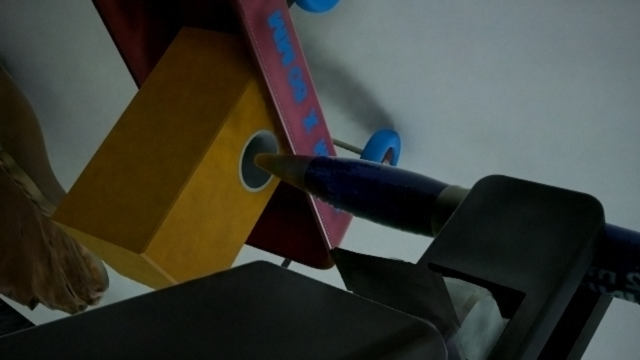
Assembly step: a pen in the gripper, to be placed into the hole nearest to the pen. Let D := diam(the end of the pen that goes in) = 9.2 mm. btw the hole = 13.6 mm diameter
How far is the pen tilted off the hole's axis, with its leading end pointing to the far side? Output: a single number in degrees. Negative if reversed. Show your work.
Leading end at [257, 159]
50 mm back along its center line: [443, 211]
If it were straight, that would be at [461, 214]
The difference has a component of 15.3 px to the near side
At about 1.96 px/mm, that's 15.3 / 1.96 = 7.8 mm
Its back end leans asin(7.8 / 50) = 9° that way, so its leading end points to the far side
Answer: 9
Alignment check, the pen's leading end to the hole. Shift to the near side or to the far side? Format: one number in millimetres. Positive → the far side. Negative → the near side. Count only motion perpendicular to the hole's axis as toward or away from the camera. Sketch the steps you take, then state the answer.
Leading end at [257, 159], hole at [259, 160]
Gap along the axis ≈ 5.9 mm
Pushed straight in, it lands at [237, 153]
Its miss has a component of 23.2 px to the near side
Scale that way ≈ 2.58 px/mm
Offset = 23.2 / 2.58 = 9.0 mm
Answer: 9.0
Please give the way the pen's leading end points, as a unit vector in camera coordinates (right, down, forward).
[-0.73, -0.21, 0.65]
